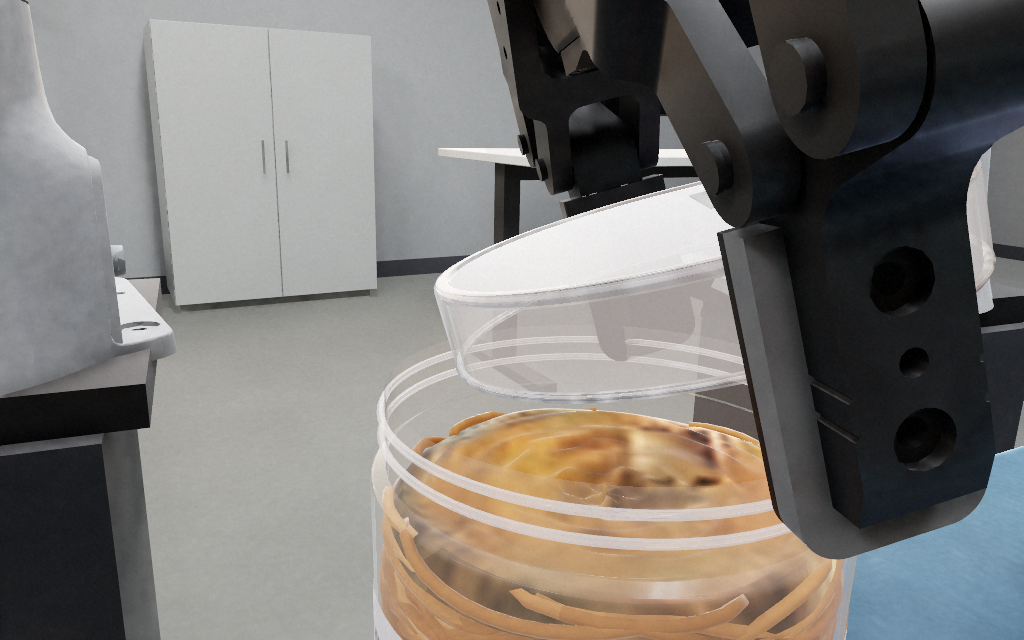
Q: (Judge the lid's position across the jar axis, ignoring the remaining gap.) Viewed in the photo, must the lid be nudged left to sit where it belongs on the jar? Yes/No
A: Yes
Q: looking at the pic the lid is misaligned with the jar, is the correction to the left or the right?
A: to the left
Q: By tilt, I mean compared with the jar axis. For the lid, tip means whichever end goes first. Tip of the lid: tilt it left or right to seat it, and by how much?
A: Left by 16.4°
